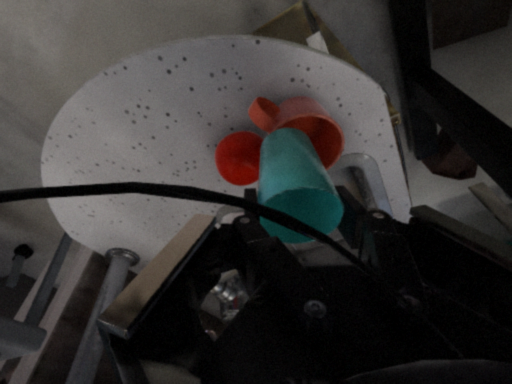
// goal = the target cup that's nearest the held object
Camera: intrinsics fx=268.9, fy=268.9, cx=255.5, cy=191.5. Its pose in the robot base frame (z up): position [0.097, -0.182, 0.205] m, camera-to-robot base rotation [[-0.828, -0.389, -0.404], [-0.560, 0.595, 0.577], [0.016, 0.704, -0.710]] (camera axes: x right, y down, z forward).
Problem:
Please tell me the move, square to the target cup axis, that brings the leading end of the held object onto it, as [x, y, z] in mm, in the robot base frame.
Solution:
[-13.6, -5.9, 0.0]

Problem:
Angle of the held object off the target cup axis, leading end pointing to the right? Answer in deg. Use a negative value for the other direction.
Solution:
-1

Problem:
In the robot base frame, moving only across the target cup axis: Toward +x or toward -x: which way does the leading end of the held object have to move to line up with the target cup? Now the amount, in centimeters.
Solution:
1.4 cm -x

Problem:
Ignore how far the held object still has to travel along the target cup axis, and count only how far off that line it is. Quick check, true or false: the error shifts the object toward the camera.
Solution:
True

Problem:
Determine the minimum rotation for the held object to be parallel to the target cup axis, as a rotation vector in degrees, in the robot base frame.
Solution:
[-1, 1, 0]

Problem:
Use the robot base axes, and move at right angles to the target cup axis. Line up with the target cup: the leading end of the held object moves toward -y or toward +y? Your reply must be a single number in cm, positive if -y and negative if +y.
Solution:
0.6

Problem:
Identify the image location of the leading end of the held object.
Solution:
(285, 149)

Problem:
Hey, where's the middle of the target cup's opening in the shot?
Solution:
(304, 149)

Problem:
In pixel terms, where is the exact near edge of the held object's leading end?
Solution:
(280, 127)

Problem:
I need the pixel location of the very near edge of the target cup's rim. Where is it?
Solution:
(299, 117)

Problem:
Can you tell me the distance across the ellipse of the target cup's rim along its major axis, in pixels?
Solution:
74

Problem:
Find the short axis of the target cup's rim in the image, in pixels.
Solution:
58

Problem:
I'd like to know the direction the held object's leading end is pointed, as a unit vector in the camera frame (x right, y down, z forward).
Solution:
[-0.04, -0.70, 0.71]

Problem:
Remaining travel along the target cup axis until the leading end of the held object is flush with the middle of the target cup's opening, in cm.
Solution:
0.3 cm

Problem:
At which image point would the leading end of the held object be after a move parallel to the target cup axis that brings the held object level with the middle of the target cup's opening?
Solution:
(285, 146)

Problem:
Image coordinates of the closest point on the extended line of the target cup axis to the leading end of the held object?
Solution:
(305, 152)

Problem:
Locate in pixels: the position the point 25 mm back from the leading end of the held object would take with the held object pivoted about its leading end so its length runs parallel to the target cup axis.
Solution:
(289, 171)

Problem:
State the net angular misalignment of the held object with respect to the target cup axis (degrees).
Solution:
1

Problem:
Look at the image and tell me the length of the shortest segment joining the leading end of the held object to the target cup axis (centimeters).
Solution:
1.5
